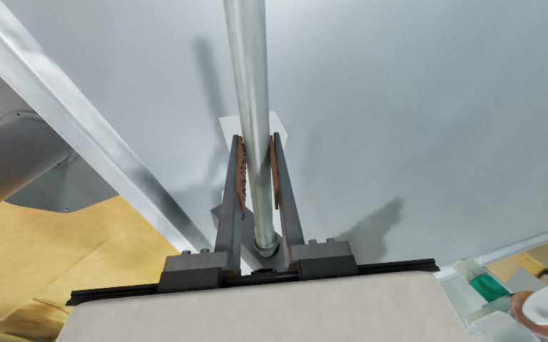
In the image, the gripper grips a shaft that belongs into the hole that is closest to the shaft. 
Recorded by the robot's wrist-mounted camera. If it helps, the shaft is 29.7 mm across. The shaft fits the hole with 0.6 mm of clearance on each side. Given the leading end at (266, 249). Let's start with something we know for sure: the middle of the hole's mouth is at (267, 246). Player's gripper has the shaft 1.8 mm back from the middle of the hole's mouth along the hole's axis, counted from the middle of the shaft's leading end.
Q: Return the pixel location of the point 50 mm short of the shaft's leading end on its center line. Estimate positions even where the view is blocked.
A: (264, 227)

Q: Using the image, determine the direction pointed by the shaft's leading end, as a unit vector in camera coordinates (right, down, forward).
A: [0.02, 0.75, 0.66]

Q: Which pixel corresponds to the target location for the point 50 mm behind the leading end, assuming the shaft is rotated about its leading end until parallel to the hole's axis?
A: (264, 222)

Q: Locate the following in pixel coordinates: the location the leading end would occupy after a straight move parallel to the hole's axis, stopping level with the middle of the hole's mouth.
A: (266, 250)

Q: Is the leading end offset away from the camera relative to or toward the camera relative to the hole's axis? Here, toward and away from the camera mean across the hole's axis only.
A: toward

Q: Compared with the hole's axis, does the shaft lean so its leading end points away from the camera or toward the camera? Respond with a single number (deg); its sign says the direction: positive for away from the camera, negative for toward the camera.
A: +8

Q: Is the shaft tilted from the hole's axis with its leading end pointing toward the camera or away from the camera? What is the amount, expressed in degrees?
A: away, 8°
